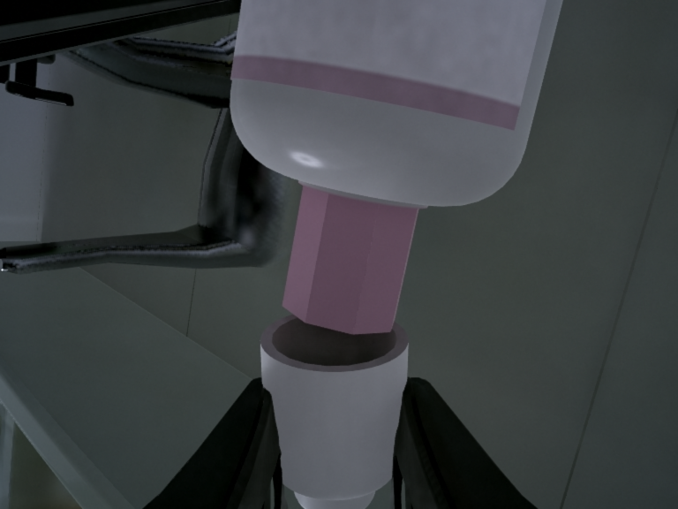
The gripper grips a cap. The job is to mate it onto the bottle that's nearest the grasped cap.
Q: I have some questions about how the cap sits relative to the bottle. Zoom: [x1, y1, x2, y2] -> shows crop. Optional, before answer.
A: [180, 189, 500, 509]
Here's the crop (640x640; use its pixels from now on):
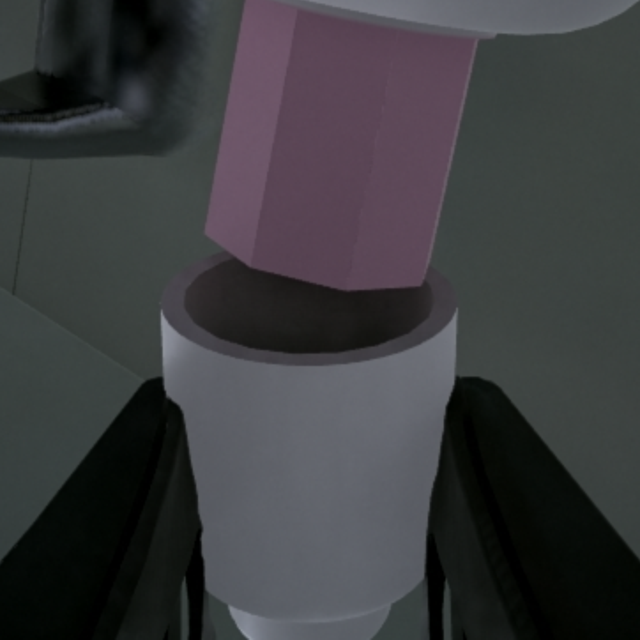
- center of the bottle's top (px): x=320, y=248
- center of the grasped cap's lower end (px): x=309, y=295
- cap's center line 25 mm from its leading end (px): x=309, y=561
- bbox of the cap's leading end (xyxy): [160, 239, 457, 365]
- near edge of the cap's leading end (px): x=298, y=365
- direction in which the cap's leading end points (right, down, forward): [0.00, -0.96, -0.29]
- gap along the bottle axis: 4.0 mm
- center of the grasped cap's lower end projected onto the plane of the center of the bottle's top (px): x=318, y=248
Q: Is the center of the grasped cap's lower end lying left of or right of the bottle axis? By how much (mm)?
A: left, 0.2 mm
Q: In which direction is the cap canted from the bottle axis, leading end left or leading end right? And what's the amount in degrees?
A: left, 10.1 degrees
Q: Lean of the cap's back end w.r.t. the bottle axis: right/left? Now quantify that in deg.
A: right, 10.1 degrees
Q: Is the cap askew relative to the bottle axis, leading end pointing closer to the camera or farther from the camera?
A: closer
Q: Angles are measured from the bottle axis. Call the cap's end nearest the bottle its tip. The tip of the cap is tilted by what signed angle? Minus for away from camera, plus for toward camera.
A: +5.5°
